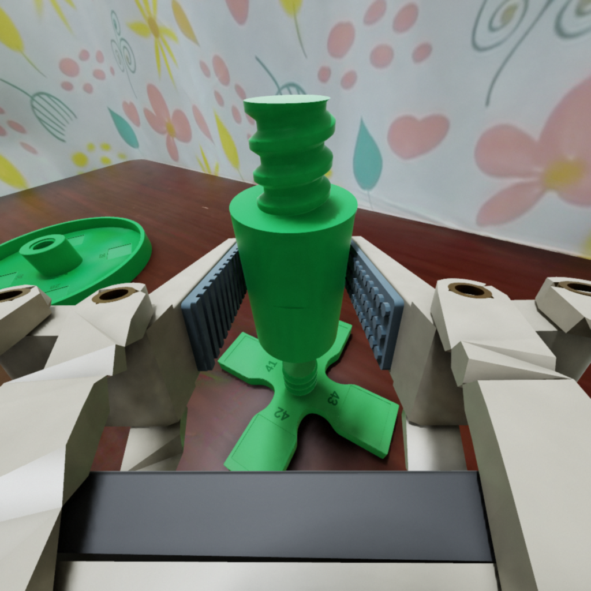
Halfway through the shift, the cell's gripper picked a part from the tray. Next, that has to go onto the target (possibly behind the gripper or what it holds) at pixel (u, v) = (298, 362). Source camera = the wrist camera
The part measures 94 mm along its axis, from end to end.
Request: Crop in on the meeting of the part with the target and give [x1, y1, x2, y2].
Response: [190, 160, 480, 450]
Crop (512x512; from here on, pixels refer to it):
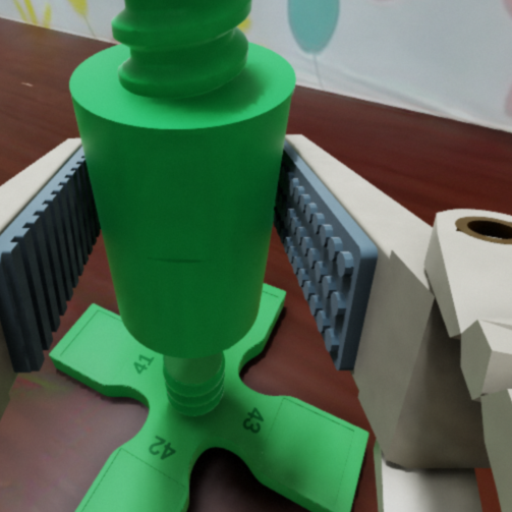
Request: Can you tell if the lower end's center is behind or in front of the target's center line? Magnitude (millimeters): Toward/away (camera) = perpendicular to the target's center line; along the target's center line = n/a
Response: in front, 1.9 mm
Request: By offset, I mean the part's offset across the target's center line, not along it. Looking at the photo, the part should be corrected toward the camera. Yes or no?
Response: No
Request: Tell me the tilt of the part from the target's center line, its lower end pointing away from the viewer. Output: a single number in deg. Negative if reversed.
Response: -1
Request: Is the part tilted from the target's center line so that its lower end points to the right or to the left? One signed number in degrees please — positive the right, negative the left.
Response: -1
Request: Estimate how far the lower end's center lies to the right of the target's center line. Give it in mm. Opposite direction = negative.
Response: +0.2
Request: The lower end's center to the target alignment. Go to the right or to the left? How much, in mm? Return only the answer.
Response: left, 0.2 mm
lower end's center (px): [188, 295]
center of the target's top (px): [192, 356]
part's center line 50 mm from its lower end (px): [184, 150]
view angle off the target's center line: 30°
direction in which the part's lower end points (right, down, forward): [0.02, 0.72, 0.69]
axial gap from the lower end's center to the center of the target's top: 38.9 mm
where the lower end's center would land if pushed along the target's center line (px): [192, 361]
